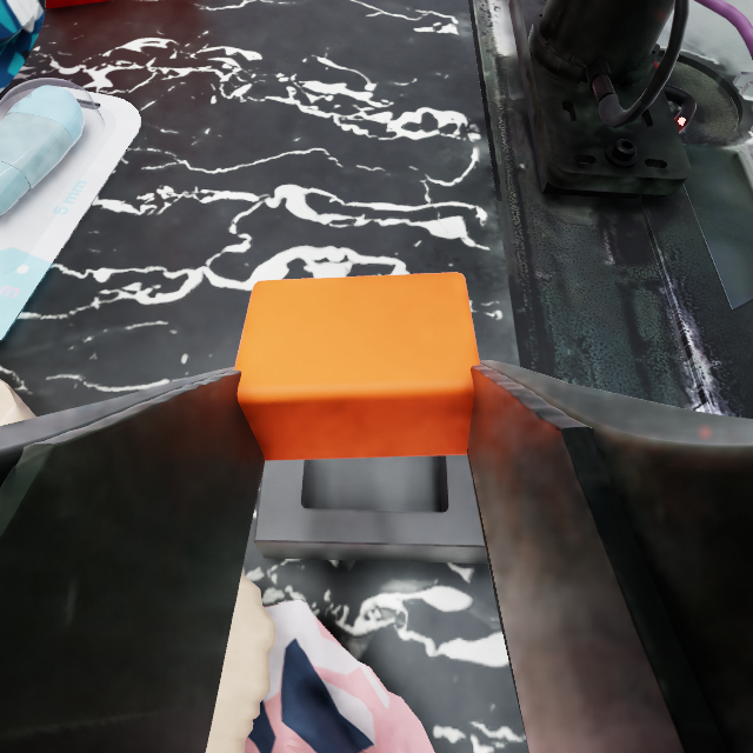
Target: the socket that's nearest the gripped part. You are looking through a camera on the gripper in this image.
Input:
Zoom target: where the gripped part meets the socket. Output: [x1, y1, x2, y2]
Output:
[120, 270, 480, 630]
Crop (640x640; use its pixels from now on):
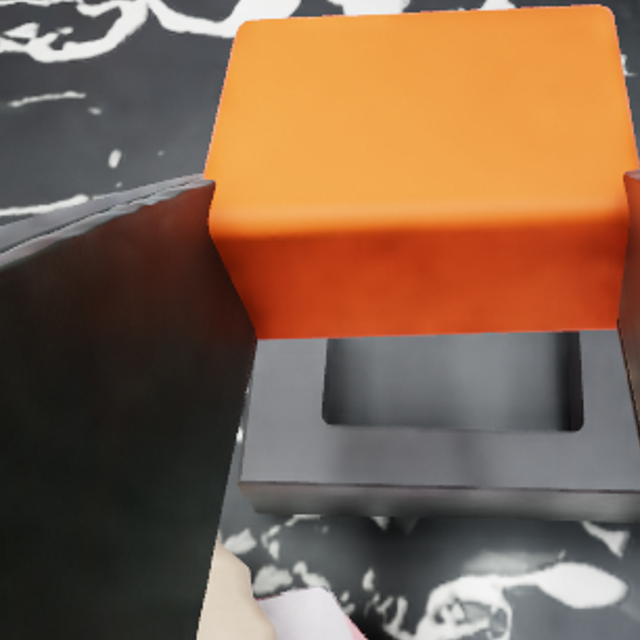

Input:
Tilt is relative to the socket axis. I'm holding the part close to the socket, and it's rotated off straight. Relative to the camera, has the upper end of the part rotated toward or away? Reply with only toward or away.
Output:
away

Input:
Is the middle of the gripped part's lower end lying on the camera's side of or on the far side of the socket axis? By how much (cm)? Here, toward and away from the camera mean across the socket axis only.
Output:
camera's side, 0.78 cm

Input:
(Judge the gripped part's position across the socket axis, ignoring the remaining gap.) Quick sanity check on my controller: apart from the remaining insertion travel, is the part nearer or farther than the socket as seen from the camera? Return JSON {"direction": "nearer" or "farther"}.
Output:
{"direction": "nearer"}

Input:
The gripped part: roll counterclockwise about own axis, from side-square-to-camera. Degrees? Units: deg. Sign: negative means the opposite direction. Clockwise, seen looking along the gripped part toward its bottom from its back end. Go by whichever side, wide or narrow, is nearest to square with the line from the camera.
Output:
-6

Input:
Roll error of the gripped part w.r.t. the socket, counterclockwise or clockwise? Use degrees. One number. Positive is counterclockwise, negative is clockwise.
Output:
+1

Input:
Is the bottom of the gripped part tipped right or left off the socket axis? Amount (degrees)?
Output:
right, 7°

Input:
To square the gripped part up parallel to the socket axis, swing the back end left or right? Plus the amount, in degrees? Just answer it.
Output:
right, 7°

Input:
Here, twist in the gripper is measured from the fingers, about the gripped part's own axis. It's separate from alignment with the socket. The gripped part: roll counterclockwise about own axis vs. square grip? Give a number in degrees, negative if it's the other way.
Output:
0

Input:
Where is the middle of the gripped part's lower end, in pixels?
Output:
[434, 230]

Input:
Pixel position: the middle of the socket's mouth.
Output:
[454, 337]

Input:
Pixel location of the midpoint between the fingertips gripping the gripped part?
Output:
[423, 153]

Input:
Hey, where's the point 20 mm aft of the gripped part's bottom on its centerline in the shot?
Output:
[421, 114]

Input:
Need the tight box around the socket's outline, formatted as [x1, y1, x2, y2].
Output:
[320, 249, 584, 432]

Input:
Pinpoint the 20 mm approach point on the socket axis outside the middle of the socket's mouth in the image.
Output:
[461, 293]

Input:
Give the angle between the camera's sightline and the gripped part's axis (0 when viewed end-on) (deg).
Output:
38°

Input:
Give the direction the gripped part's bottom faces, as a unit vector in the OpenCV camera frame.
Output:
[0.05, 0.65, 0.76]

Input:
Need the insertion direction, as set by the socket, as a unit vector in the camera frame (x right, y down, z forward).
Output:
[-0.06, 0.48, 0.87]

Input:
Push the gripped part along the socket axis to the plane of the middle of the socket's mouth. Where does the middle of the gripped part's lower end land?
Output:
[421, 375]

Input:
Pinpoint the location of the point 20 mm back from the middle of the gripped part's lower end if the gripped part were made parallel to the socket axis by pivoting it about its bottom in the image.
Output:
[441, 144]
